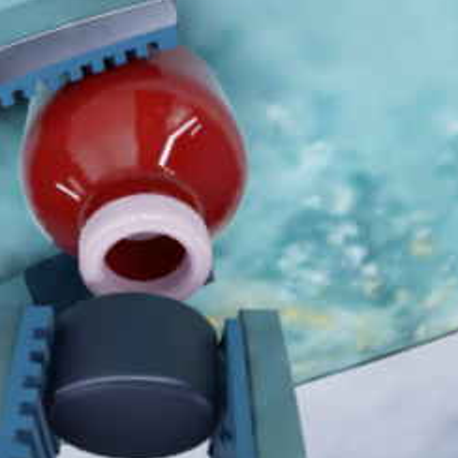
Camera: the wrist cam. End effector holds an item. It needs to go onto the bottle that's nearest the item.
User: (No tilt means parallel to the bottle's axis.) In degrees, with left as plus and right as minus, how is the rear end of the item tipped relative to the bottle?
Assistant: +6°

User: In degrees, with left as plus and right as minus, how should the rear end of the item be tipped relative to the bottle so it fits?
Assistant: -6°

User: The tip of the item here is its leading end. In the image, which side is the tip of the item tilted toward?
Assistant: Right

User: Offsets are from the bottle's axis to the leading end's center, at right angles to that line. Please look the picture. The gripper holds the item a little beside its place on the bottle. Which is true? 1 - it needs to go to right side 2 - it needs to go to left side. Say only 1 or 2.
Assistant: 1

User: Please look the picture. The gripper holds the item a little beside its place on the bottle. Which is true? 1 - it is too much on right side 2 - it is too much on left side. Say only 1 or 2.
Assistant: 2

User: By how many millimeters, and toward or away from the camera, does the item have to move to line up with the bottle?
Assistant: 5.3 mm toward the camera.

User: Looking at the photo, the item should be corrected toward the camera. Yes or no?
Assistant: Yes
